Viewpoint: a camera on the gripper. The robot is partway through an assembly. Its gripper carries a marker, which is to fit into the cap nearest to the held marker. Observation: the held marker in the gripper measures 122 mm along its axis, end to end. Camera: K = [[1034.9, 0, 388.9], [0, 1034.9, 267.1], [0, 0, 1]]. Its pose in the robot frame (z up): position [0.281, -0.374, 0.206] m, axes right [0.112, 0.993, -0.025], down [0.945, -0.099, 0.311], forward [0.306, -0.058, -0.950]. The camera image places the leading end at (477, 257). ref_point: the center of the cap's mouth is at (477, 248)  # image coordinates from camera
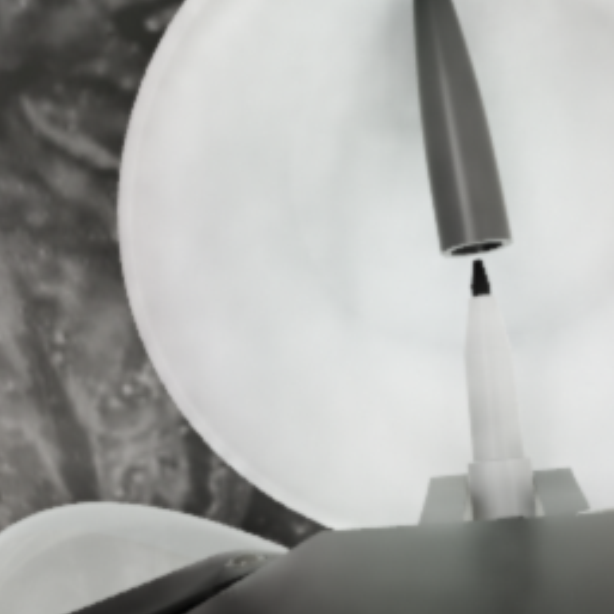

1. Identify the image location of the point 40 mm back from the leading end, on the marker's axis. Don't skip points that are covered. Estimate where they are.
(502, 490)

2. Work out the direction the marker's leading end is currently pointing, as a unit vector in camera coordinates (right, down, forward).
[-0.09, -0.98, 0.18]

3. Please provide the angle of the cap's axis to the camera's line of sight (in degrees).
80 degrees

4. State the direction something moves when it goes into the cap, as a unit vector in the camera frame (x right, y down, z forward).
[-0.16, -0.97, 0.17]

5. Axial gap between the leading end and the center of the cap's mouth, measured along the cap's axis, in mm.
2 mm

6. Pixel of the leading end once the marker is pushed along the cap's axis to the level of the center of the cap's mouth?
(475, 248)

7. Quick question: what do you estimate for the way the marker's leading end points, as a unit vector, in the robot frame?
[-0.88, 0.00, -0.48]

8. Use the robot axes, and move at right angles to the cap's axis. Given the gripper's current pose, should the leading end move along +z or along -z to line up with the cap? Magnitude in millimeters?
Unclear from this view: somewhere between 9 mm -z and 3 mm +z. I'd look again from closer, or from another side.

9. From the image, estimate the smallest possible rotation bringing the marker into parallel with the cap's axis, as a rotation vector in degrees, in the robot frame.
[-2, 1, 4]

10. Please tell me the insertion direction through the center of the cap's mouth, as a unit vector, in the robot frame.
[-0.88, -0.08, -0.46]

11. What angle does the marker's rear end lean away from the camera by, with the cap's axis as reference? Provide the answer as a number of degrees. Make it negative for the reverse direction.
-1

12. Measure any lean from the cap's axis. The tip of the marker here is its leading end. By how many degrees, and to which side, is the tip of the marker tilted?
4° to the right

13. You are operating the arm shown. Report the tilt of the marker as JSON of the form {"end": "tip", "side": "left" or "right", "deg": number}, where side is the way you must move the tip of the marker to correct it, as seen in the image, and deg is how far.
{"end": "tip", "side": "left", "deg": 4}

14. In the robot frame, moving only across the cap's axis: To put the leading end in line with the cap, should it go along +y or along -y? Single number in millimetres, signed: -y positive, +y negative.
0

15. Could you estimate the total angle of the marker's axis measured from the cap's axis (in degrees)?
4 degrees
